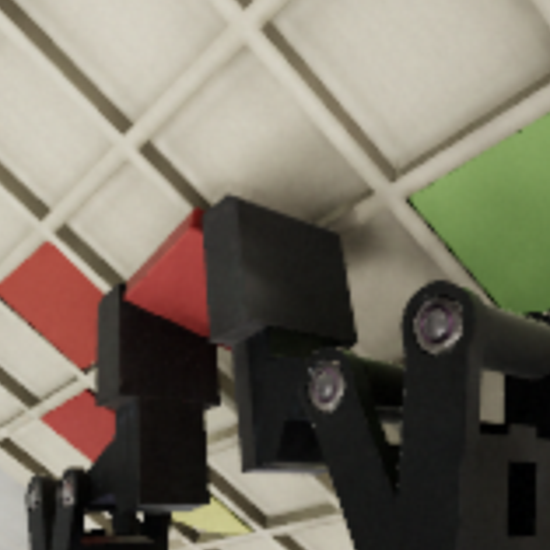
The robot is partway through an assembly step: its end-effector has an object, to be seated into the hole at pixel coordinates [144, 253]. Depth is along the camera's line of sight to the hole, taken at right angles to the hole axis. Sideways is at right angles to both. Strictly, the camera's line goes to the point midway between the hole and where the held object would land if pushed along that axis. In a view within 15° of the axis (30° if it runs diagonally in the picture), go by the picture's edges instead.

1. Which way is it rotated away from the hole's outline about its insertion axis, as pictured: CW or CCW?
CCW

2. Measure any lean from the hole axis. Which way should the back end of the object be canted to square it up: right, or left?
It should be canted left.

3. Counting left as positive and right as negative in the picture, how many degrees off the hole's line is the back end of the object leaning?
-20.0°

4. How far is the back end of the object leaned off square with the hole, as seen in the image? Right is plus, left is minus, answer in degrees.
20.0°

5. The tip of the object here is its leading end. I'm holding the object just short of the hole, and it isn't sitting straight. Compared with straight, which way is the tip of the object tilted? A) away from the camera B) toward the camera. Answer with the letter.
B

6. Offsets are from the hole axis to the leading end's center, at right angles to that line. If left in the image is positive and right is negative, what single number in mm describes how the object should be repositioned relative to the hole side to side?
+14.1 mm

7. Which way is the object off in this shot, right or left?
It's off to the right.

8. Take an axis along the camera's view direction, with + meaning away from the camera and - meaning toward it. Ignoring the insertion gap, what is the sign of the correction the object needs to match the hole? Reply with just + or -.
+
